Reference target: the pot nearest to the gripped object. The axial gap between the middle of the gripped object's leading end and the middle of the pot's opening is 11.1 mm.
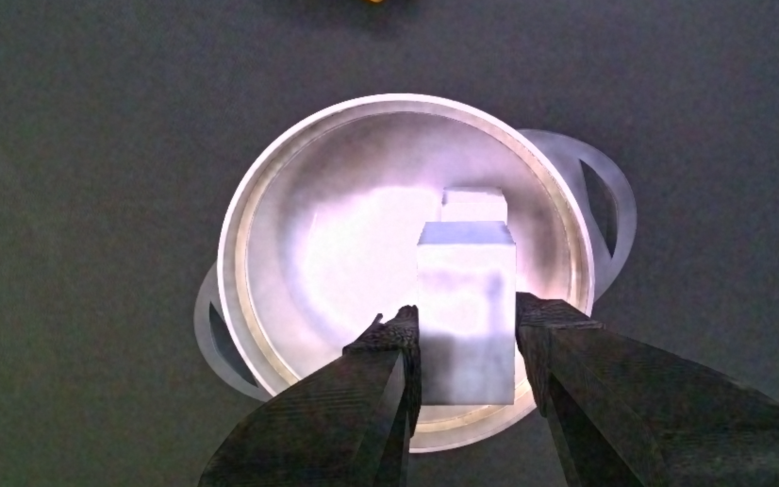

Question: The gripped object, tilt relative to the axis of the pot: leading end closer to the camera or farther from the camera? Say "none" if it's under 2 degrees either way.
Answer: farther
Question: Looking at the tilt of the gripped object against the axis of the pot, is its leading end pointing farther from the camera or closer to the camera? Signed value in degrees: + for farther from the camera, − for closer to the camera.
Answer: 4
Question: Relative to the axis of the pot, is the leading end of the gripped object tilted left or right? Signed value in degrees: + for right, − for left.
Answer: 1
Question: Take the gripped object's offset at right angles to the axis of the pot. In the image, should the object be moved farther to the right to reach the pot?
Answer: No
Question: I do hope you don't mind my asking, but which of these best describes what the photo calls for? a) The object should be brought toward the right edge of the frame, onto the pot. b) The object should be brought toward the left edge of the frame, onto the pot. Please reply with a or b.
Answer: b
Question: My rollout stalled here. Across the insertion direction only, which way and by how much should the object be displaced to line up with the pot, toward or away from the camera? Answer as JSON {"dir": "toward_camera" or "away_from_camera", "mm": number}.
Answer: {"dir": "away_from_camera", "mm": 8}
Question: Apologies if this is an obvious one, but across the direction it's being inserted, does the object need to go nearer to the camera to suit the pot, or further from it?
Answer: further
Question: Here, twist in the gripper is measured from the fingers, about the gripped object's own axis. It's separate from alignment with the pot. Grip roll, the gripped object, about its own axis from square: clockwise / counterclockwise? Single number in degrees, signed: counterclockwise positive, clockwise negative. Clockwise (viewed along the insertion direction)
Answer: -3
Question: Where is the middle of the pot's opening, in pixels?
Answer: (405, 291)
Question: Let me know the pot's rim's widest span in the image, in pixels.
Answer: 366 px
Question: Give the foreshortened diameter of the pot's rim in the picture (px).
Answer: 343 px
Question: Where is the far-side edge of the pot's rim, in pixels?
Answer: (389, 446)
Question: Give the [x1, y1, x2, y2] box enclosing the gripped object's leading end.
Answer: [425, 219, 503, 349]
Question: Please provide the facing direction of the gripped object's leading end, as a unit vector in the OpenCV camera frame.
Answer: [0.02, -0.23, 0.97]
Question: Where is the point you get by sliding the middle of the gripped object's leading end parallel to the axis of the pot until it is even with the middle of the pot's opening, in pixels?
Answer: (464, 274)
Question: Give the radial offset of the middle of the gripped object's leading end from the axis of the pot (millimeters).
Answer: 19 mm
